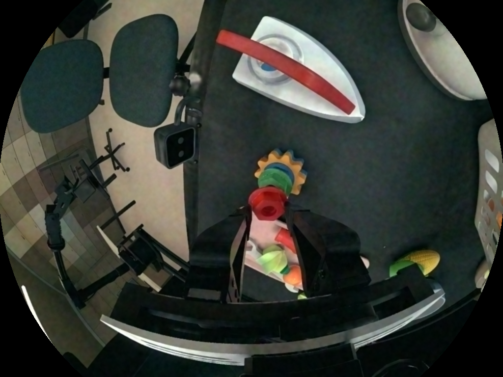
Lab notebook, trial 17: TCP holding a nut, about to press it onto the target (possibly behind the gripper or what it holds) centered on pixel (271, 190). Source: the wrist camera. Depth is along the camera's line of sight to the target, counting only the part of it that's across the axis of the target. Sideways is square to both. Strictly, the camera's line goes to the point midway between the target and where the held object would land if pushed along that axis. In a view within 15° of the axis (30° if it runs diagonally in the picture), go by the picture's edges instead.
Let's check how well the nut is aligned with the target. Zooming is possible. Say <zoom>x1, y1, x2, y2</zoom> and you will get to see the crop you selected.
<zoom>190, 130, 290, 230</zoom>
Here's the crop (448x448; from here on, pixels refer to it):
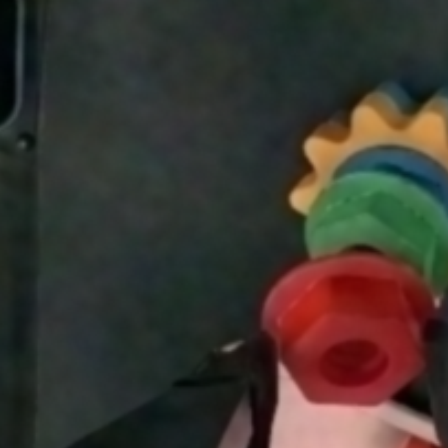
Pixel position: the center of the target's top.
(363, 272)
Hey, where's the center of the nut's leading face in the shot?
(349, 318)
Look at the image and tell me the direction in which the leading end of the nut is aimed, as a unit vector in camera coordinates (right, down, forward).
[-0.01, -0.63, 0.78]
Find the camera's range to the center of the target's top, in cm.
15.9 cm
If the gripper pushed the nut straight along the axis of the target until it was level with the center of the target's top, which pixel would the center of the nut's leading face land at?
(364, 291)
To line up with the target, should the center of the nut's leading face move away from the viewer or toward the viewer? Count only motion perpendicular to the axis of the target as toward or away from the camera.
toward
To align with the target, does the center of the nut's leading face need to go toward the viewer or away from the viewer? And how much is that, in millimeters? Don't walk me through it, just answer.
4.3 mm toward
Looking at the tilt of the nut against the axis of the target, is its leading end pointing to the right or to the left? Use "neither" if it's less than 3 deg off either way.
left
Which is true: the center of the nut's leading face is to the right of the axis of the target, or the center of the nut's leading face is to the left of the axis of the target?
right
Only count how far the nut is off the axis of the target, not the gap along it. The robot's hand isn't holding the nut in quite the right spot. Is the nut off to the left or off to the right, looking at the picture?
It's off to the right.
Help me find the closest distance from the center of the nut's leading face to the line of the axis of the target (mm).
4.9
